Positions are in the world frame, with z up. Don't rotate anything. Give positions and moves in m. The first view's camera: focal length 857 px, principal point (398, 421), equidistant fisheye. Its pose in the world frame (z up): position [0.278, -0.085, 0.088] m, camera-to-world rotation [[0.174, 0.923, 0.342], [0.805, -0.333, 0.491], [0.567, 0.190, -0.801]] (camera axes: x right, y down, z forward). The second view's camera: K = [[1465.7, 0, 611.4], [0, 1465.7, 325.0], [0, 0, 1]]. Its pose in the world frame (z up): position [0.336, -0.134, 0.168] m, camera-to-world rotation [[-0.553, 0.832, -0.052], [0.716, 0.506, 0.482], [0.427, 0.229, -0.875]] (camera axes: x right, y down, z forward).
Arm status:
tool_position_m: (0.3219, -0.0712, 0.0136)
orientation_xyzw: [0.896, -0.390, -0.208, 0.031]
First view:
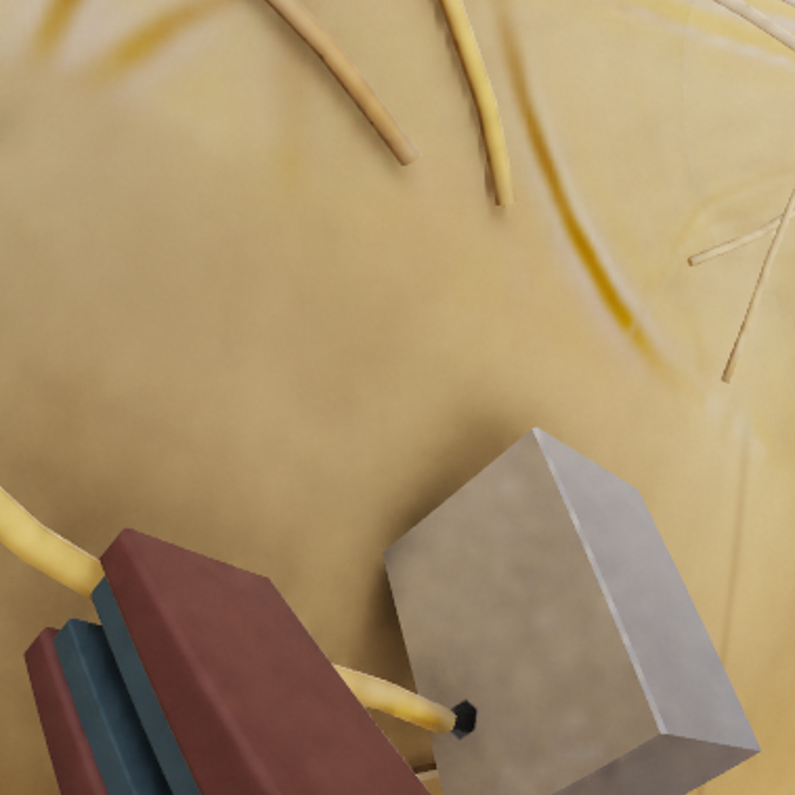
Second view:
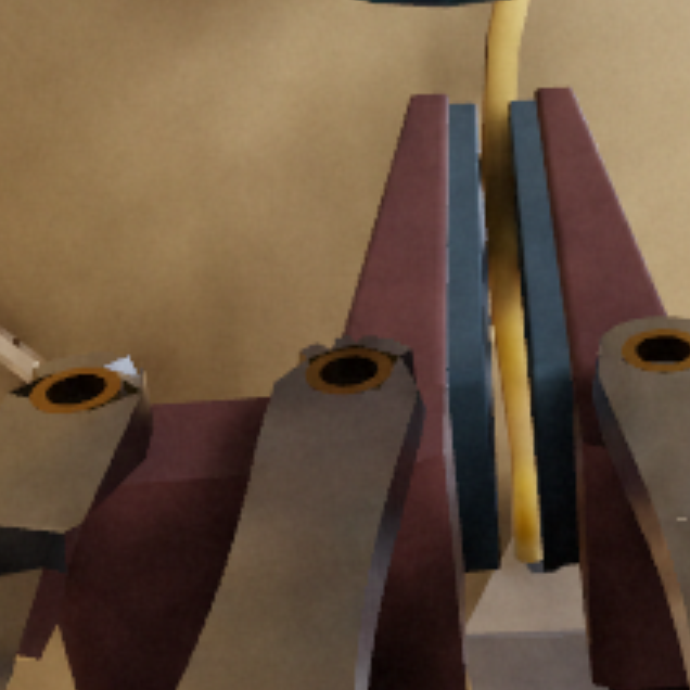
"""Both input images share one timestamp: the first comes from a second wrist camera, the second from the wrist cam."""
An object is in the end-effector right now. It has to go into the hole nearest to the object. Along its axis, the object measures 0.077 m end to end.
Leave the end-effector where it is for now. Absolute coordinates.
(0.3219, -0.0712, 0.0136)
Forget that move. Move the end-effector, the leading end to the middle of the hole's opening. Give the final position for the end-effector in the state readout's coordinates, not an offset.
(0.3209, -0.0698, 0.0159)
